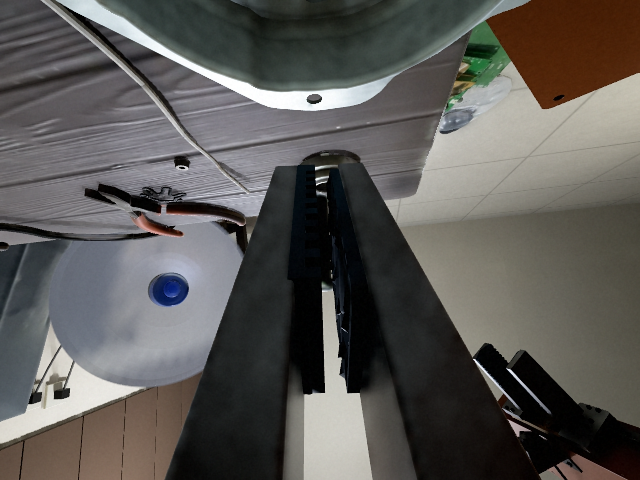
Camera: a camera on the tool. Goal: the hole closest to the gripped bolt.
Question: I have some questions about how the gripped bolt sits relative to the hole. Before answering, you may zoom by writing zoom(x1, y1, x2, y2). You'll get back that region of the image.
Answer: zoom(220, 70, 490, 340)
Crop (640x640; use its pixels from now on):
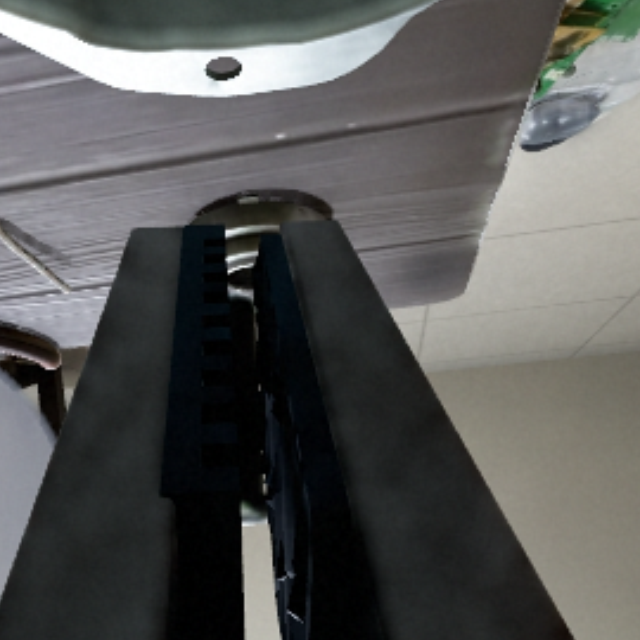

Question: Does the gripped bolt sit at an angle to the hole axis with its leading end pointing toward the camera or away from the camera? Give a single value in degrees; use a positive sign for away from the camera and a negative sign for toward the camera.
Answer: 3

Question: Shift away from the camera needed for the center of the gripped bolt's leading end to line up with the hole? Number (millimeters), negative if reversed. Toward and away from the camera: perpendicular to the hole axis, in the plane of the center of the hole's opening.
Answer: 0

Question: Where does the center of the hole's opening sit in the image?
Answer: [223, 68]

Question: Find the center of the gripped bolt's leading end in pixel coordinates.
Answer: [235, 297]

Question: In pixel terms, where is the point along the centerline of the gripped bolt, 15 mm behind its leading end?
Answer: [241, 423]

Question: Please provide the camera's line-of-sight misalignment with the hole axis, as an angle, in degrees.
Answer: 54°

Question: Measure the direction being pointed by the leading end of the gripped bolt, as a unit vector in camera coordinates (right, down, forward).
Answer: [-0.04, -0.97, 0.25]

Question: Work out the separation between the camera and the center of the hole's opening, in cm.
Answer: 9.8 cm

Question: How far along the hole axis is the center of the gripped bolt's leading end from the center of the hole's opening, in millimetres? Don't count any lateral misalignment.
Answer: 30 mm
